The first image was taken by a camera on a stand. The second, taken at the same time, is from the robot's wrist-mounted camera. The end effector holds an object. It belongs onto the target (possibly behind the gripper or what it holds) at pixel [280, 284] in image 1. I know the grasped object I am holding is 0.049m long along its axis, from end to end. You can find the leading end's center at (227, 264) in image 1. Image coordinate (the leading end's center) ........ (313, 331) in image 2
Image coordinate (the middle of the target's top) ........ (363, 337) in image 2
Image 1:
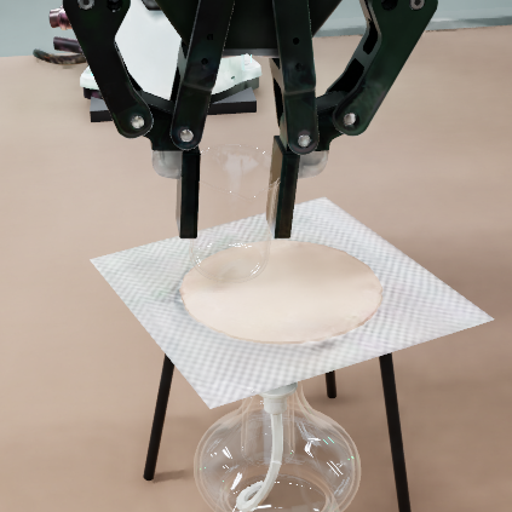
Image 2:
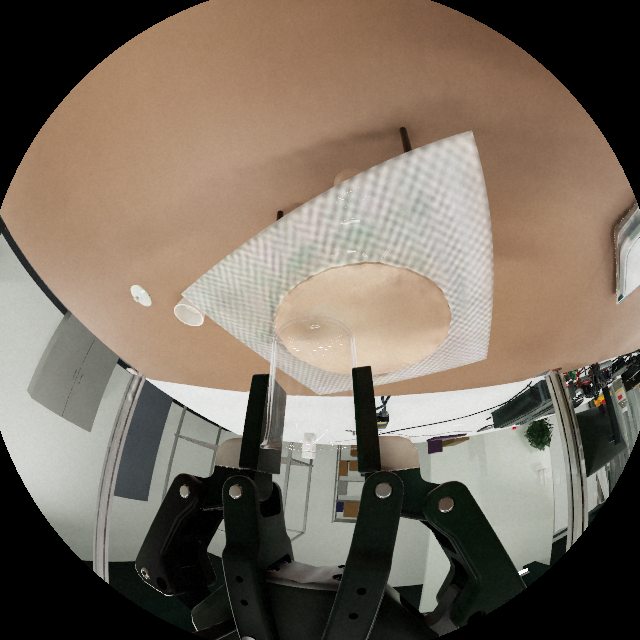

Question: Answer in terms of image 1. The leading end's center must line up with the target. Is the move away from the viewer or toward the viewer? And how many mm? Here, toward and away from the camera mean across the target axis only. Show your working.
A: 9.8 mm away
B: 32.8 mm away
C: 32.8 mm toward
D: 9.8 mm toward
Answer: Image 1: leading end at (227, 264), target at (280, 284)
Image 2: leading end at (313, 331), target at (363, 337)
Let g be the gap along the axis, d the offset away from image 1's camera, and s the offset to the right in image 1
s ≈ -22.4 mm
In image 1 it looks 8.2 mm out along the axis: 0.86 g + 0.51 d + 0.02 s = 8.2
In image 2 it looks -3.4 mm out along the axis: 0.82 g - 0.57 d + 0.06 s = -3.4
Solving: g = 4.3 mm, d = 9.8 mm
So: D
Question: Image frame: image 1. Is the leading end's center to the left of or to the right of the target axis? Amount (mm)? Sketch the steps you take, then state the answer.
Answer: Leading end at (227, 264), target at (280, 284)
Gap along the axis ≈ 4.2 mm
Pushed straight on, it lands at (228, 273)
Its miss has a component of 52.2 px to the left
Scale that way ≈ 2.33 px/mm
Offset = 52.2 / 2.33 = 22.4 mm
So: 22.4 mm left
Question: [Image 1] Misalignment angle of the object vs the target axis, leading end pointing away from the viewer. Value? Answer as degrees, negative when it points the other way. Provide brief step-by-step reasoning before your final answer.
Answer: Leading end at (227, 264)
30 mm back along its center line: (233, 206)
If it were straight, that would be at (226, 202)
The difference has a component of 3.7 px toward the viewer
At about 1.04 px/mm, that's 3.7 / 1.04 = 3.6 mm
Its back end leans asin(3.6 / 30) = 7° that way, so its leading end points away from the viewer
So: 7
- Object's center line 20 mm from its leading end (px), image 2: (313, 375)
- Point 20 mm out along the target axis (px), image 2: (364, 376)
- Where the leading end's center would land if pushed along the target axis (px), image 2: (314, 323)
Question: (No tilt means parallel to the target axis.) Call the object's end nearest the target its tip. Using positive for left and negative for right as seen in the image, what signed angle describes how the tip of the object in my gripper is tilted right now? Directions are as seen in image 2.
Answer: 5°
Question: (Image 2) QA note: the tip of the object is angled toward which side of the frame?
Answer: Left
